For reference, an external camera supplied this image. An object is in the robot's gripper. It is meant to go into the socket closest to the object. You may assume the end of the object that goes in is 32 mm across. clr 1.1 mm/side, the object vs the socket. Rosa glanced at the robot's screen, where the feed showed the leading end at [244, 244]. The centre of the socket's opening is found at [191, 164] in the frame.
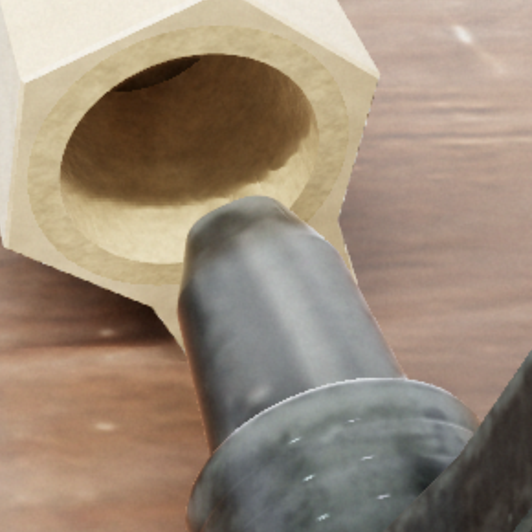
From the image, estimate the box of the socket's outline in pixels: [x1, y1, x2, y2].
[60, 53, 318, 263]

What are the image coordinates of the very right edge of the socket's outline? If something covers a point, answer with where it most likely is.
[315, 115]

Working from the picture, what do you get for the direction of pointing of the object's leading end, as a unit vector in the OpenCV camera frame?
[-0.23, -0.65, 0.73]

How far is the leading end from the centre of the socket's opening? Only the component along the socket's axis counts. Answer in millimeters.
16.2 mm

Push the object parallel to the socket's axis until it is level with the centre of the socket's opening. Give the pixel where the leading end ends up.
[210, 161]

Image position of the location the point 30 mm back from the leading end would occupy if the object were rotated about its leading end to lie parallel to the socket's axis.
[321, 434]
